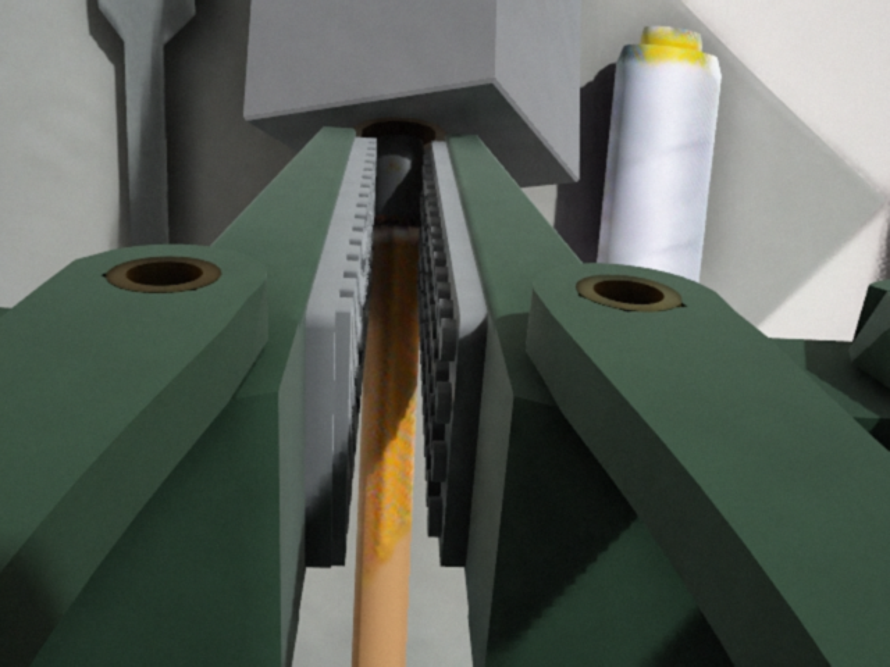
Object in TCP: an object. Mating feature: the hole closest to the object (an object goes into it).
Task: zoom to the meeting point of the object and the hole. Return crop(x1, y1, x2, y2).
crop(280, 50, 570, 340)
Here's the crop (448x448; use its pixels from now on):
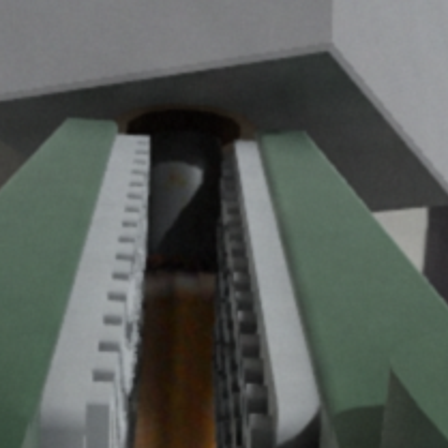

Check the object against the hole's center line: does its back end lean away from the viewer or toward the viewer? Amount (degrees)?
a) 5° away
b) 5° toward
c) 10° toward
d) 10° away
d

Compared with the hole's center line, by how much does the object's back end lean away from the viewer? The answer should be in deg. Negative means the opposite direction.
10

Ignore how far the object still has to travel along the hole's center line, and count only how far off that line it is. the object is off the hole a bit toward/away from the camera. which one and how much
toward, 1.7 mm

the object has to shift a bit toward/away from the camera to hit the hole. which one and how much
away, 1.7 mm

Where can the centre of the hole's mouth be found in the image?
[184, 130]

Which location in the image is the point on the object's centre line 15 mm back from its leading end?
[179, 295]

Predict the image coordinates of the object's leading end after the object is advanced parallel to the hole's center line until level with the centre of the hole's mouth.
[186, 124]

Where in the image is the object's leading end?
[185, 137]

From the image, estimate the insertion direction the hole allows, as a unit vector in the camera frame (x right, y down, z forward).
[0.03, -0.99, 0.15]

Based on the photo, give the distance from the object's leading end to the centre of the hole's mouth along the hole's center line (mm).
1.3
